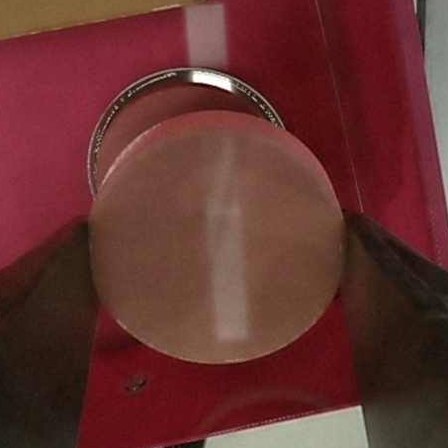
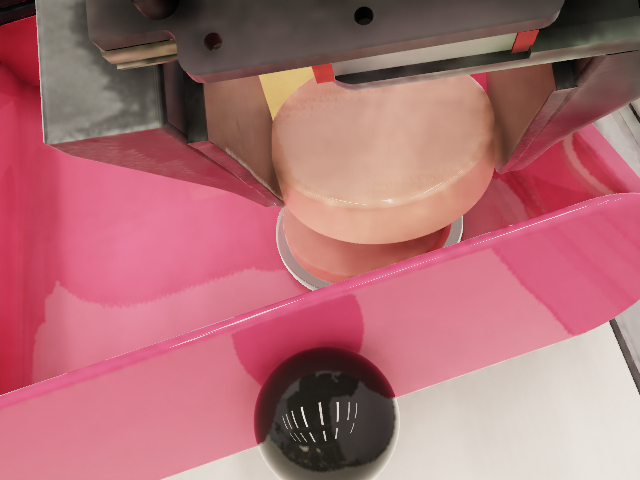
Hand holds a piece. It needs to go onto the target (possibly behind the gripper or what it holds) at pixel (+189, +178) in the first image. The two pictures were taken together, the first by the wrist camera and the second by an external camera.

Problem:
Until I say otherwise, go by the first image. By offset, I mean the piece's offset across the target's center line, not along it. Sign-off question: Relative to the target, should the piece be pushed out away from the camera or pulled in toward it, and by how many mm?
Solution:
In toward the camera, 4.1 mm

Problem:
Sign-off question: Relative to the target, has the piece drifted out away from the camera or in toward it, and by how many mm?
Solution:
Out away from the camera, 4.1 mm

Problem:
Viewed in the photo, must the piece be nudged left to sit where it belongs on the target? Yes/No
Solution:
Yes
